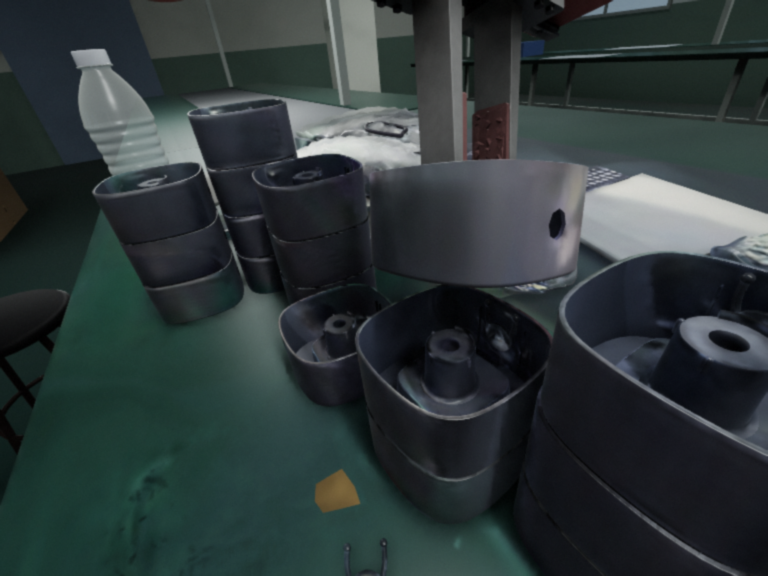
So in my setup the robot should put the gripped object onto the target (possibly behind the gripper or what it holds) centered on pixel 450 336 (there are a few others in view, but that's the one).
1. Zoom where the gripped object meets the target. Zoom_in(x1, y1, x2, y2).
zoom_in(210, 60, 600, 450)
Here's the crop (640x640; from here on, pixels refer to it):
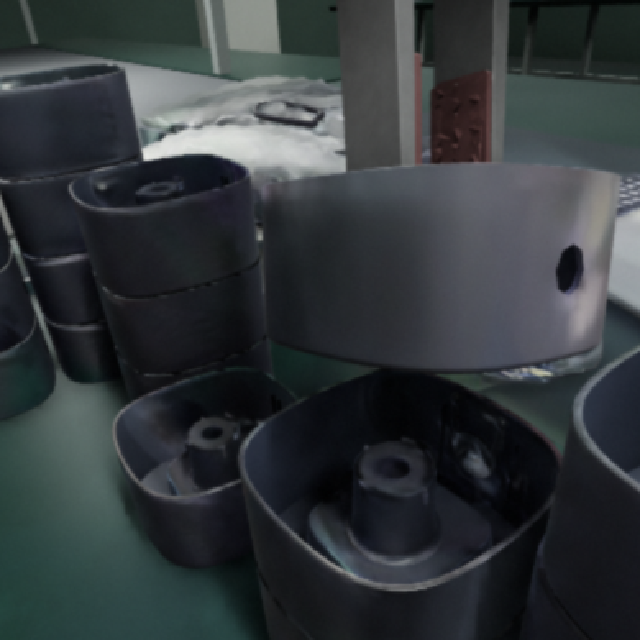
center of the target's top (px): x=394, y=454
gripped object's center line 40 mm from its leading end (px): x=430, y=193
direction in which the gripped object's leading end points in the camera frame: [0.01, 0.97, 0.23]
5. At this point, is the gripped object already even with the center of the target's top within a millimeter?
no
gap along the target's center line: 28.3 mm
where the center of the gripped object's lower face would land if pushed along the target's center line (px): x=420, y=417
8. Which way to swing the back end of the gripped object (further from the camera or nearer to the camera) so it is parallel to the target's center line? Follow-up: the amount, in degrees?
nearer, 21 deg
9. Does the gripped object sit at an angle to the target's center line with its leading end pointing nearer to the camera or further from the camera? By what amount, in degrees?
nearer, 21 deg
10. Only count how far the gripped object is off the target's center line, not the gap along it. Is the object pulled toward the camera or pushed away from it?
pushed
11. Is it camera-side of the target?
No.
